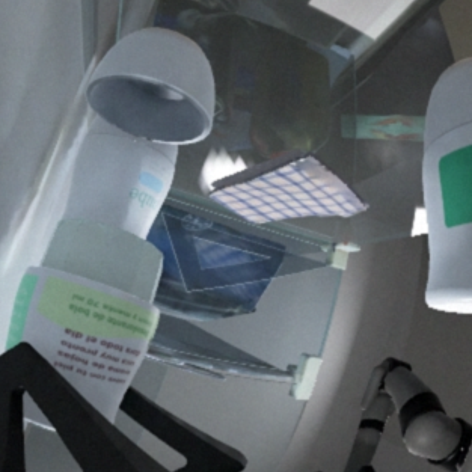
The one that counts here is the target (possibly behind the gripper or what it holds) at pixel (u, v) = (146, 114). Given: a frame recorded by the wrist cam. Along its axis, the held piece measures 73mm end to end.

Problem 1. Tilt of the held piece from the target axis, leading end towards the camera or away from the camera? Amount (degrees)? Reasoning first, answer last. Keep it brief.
If it were straight, the held piece would be seen about 86° from end-on
It's seen about 74° from end-on
Its back end leans 86 - 74 = 12° towards the camera, so its leading end points away from the camera
Final answer: Away, 12 deg

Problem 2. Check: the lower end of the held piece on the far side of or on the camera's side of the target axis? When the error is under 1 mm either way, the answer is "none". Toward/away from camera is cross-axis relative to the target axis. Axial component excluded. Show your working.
Leading end at (109, 244), target at (146, 114)
Gap along the axis ≈ 52.6 mm
Pushed straight in, it lands at (146, 130)
Its miss has a component of 15.8 px away from the camera
Scale that way ≈ 1.0 px/mm
Offset = 15.8 / 1.0 = 15.8 mm
Final answer: Far side

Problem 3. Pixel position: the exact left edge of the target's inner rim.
(90, 96)

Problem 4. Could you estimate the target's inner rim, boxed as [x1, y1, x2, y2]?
[90, 79, 204, 141]

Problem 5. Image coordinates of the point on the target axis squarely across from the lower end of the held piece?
(104, 239)
